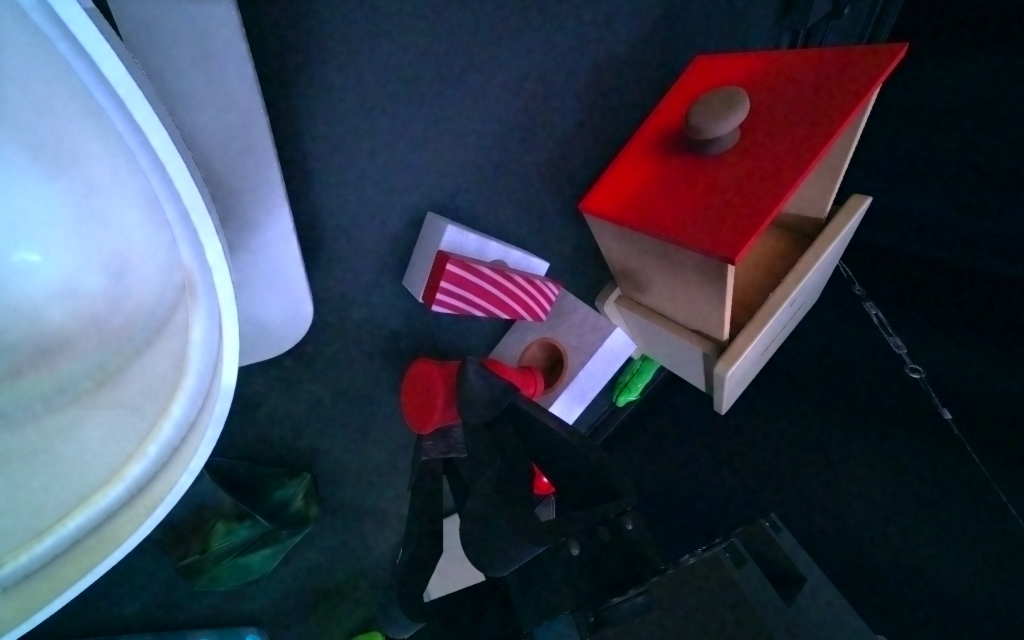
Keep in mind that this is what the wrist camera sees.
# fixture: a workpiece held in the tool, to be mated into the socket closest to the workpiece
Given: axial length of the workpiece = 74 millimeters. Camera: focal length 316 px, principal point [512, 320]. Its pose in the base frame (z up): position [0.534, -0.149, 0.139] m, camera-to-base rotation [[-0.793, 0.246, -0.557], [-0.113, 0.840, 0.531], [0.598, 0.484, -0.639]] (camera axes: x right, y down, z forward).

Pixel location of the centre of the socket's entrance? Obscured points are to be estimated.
[541, 365]
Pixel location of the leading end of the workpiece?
[531, 383]
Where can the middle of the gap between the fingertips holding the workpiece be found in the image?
[450, 380]
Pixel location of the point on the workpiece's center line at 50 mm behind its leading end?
[462, 390]
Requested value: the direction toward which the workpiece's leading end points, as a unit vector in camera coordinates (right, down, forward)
[0.69, 0.08, 0.72]
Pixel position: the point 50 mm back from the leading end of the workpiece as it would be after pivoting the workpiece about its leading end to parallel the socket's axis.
[476, 365]
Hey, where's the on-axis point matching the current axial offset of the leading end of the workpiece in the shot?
[535, 363]
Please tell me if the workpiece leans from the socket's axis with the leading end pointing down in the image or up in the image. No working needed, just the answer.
up
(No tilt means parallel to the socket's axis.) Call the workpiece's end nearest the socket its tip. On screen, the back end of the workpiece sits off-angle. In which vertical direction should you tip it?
Up
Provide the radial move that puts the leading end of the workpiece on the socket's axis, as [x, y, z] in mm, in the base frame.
[-6.5, -8.3, -5.6]
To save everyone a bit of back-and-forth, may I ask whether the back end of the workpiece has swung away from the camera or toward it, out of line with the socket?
Away
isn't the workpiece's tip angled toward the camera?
yes
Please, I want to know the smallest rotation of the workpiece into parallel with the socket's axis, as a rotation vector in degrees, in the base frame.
[0, 1, -16]
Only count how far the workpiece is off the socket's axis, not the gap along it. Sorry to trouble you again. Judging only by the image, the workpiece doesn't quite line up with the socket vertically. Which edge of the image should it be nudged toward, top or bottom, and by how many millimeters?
Top, 11.8 mm
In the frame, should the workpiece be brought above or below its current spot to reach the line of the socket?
Above
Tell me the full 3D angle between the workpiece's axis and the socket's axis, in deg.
16°
